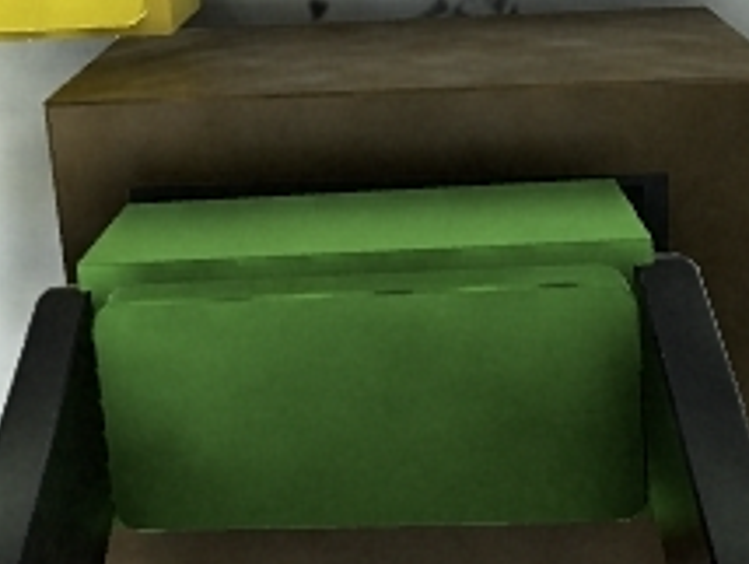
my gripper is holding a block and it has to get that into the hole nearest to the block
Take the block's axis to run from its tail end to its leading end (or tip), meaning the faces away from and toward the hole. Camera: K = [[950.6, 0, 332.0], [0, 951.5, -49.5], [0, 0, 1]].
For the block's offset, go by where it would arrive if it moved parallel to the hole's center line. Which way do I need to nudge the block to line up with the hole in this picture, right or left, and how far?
Right, 3.1 mm
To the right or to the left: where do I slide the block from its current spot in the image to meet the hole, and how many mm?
To the right, 3.1 mm
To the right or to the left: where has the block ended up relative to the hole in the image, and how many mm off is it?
To the left, 3.1 mm
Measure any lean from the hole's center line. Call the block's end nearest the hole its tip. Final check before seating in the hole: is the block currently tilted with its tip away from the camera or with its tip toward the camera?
It is tilted with its tip 4.7° away from the camera.
